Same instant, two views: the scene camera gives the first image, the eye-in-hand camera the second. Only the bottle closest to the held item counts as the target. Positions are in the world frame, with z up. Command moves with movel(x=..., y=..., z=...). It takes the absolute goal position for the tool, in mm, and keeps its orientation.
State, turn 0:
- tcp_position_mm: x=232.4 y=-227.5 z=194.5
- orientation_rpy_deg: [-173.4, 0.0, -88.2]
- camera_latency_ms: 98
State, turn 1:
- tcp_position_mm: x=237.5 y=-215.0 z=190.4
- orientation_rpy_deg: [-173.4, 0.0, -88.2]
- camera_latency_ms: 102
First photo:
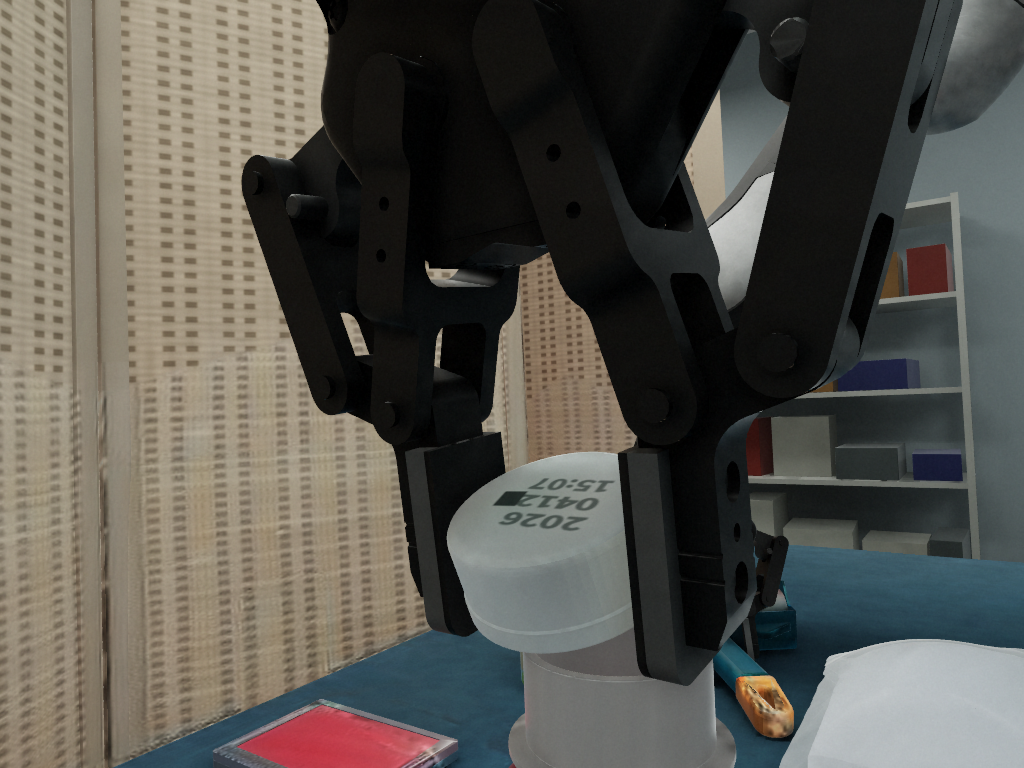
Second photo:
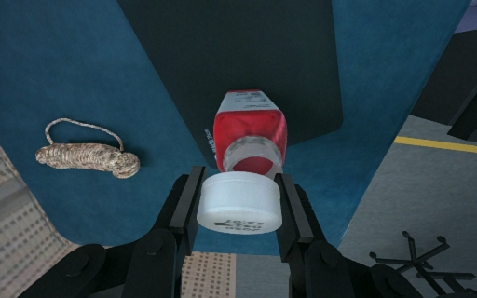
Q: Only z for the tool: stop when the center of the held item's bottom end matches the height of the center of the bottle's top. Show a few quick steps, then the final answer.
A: Now at x=237.5 y=-215.0 z=190.4
Move by x=0.0 y=0.0 z=-10.9
x: 237.5 + 0.0 = 237.5
y: -215.0 + 0.0 = -215.0
z: 190.4 - 10.9 = 179.5
So: movel(x=237.5, y=-215.0, z=179.5)
